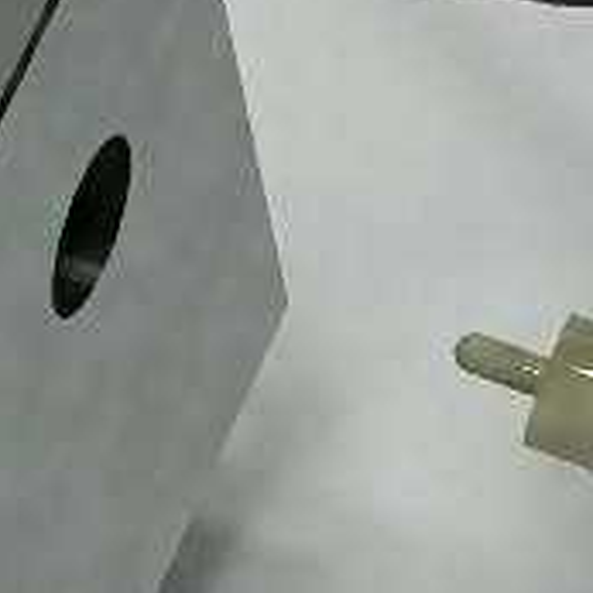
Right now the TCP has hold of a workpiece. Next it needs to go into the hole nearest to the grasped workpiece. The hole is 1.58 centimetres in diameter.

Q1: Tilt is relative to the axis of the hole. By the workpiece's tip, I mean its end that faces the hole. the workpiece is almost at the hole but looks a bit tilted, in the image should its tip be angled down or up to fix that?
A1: its tip should be angled down.
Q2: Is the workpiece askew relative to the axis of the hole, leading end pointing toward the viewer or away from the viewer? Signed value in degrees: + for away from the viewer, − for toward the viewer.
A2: -8
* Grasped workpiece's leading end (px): [455, 346]
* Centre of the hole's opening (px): [91, 226]
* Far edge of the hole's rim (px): [117, 235]
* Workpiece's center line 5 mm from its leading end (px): [514, 368]
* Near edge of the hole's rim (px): [65, 218]
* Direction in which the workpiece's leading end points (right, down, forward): [-0.91, -0.34, 0.24]
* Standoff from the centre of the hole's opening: 31.6 mm
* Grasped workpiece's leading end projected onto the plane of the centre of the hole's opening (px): [94, 228]
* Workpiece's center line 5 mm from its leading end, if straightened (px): [514, 365]
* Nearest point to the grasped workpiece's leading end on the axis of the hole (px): [453, 345]
